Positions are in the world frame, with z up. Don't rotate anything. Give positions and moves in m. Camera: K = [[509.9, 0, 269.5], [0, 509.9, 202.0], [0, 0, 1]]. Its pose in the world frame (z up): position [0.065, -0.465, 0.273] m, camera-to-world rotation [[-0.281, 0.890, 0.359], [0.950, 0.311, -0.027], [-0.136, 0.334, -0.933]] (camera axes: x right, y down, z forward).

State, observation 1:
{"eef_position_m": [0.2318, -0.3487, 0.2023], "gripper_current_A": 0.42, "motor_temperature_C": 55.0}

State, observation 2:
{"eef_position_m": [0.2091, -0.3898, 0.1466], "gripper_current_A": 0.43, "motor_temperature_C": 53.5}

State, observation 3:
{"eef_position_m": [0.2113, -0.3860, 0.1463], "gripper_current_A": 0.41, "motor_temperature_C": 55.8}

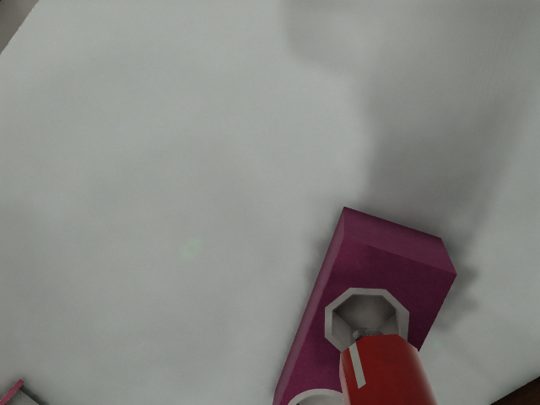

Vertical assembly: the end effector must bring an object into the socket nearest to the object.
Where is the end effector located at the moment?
[0.2113, -0.3860, 0.1463]

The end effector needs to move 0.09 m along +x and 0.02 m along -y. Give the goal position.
[0.3013, -0.4060, 0.1463]

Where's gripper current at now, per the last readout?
0.41 A
